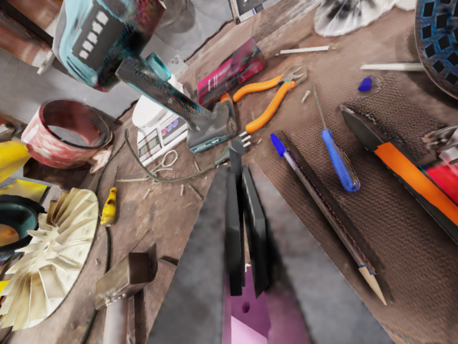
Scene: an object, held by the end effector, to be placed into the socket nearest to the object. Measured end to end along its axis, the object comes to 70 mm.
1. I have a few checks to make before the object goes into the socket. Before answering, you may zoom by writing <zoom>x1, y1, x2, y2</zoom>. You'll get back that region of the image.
<zoom>200, 230, 300, 330</zoom>
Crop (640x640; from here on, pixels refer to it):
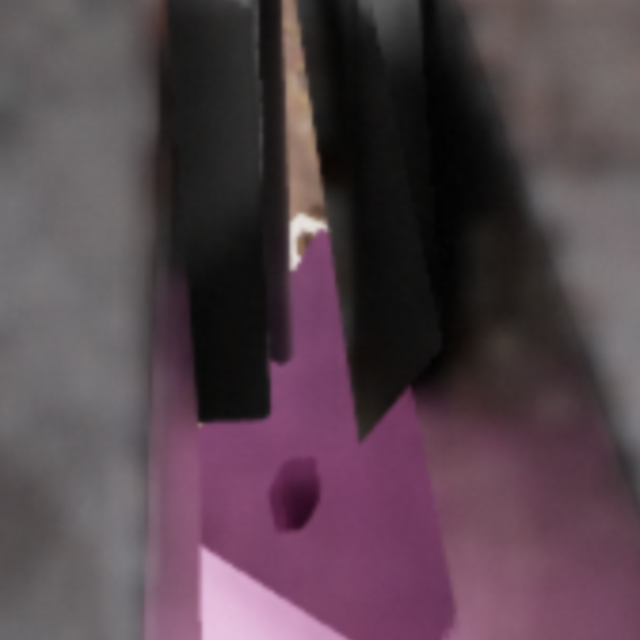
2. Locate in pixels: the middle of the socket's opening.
(295, 492)
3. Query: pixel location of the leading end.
(286, 359)
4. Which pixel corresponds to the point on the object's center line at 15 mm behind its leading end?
(273, 193)
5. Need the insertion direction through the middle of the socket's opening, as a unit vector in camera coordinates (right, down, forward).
[0.07, 0.98, 0.20]
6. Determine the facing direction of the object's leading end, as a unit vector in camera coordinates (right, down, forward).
[0.08, 0.97, 0.23]
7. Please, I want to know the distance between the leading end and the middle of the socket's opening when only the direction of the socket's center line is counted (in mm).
10
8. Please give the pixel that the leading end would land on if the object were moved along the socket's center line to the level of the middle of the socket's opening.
(292, 470)
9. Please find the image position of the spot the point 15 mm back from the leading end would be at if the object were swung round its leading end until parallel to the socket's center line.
(276, 188)
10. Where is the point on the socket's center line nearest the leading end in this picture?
(288, 378)
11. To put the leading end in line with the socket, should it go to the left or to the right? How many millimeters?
0 mm
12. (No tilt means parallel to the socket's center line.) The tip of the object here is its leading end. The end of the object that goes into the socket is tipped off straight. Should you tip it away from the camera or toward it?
toward
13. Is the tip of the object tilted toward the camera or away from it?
away
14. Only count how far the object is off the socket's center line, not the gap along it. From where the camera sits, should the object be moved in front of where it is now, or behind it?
in front
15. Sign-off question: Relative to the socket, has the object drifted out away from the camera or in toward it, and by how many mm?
Out away from the camera, 2 mm
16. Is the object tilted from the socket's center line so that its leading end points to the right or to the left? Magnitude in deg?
1° right
